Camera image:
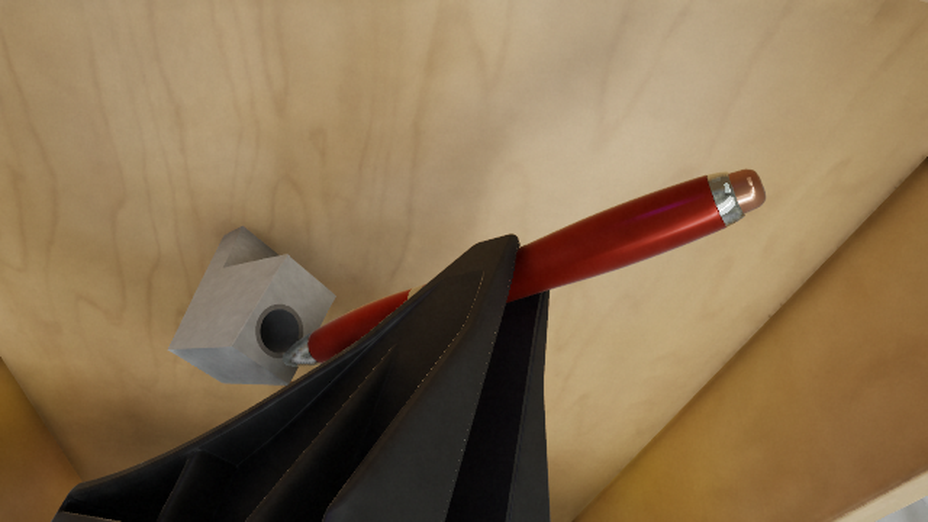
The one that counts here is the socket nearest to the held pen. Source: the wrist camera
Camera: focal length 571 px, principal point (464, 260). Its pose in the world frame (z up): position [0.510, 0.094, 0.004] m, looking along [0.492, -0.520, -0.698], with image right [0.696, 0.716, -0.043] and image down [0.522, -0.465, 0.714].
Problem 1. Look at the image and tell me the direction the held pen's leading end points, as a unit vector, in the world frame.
[-0.16, -0.98, -0.07]
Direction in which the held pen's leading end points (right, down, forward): [-0.81, 0.32, 0.49]

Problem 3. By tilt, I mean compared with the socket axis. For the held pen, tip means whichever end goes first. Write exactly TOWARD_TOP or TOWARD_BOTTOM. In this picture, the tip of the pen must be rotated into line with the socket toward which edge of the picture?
TOWARD_TOP
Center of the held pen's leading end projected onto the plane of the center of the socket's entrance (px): (282, 359)
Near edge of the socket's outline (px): (260, 331)

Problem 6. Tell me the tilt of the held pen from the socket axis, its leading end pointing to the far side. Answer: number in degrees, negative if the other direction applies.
-7.0

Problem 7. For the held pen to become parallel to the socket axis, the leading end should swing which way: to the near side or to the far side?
Far side
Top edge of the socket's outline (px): (280, 308)
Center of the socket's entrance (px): (280, 331)

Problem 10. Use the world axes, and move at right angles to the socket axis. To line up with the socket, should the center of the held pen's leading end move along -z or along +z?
-z
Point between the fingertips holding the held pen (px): (513, 260)

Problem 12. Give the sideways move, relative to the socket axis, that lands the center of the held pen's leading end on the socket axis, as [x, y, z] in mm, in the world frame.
[-4.8, 3.1, -6.5]
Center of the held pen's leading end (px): (286, 359)
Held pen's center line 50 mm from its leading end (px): (413, 313)

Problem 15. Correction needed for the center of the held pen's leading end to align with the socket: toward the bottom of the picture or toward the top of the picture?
Up

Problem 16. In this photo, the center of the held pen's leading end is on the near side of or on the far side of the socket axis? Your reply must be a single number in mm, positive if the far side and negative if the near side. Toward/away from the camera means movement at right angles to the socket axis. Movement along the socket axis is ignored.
1
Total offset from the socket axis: 9 mm
